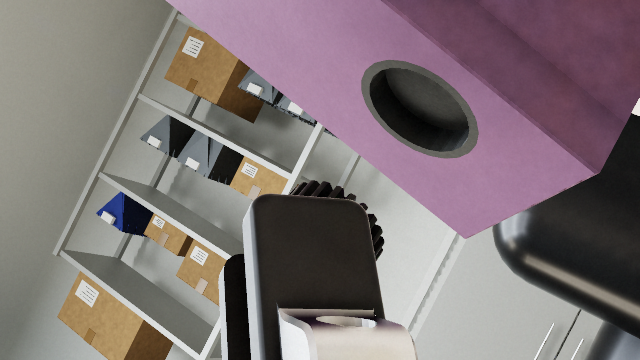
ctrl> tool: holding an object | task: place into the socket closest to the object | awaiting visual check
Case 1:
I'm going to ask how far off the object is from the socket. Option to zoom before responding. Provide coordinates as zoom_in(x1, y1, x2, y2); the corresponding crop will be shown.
zoom_in(240, 10, 590, 360)
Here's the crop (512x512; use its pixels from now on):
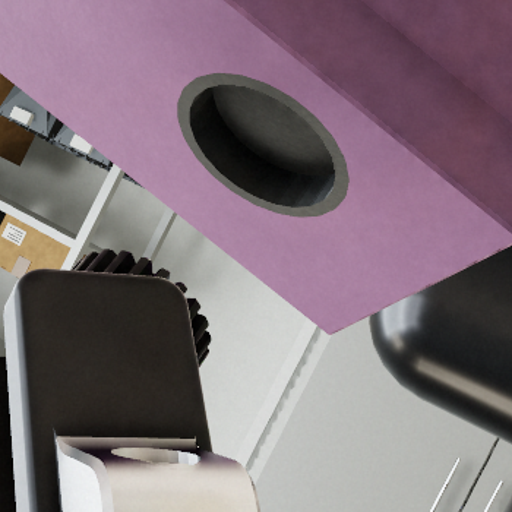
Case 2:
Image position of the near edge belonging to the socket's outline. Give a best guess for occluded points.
[289, 107]
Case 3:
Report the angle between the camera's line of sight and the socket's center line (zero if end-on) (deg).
56
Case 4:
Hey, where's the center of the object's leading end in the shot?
[141, 310]
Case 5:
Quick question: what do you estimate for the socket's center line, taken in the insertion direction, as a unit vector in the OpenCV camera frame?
[0.55, -0.72, 0.43]
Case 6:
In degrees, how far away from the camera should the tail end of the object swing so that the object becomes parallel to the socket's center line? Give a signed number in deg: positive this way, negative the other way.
13
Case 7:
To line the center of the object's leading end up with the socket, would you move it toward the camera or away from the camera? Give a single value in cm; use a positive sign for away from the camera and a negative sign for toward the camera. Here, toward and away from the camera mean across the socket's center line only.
0.0
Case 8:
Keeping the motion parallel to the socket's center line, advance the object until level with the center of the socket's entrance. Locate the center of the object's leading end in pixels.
[258, 148]
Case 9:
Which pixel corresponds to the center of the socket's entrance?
[259, 148]
